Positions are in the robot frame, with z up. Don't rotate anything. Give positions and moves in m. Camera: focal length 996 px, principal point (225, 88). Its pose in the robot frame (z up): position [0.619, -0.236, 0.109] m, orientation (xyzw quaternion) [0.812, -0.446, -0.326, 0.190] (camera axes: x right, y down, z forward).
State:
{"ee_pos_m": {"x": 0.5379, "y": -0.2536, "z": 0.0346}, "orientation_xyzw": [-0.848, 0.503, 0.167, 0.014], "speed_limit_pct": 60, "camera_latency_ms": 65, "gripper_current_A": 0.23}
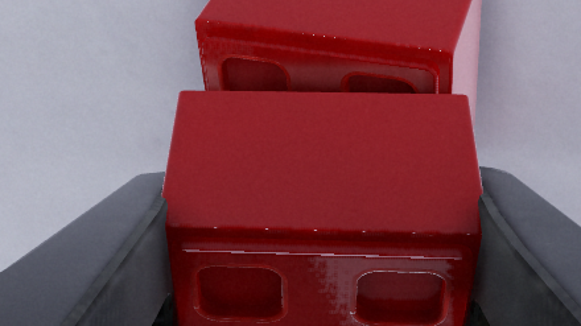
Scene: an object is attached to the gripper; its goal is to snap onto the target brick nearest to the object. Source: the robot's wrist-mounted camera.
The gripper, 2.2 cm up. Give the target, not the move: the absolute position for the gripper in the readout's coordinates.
{"x": 0.5379, "y": -0.2536, "z": 0.0566}

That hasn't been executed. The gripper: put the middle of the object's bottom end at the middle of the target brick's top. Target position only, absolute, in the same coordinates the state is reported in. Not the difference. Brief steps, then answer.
Now at {"x": 0.5379, "y": -0.2536, "z": 0.0346}
Move by {"x": -0.0008, "y": 0.0020, "z": -0.0067}
x: 0.5379 - 0.0008 = 0.5371
y: -0.2536 + 0.0020 = -0.2516
z: 0.0346 - 0.0067 = 0.0279
Answer: {"x": 0.5371, "y": -0.2516, "z": 0.0279}
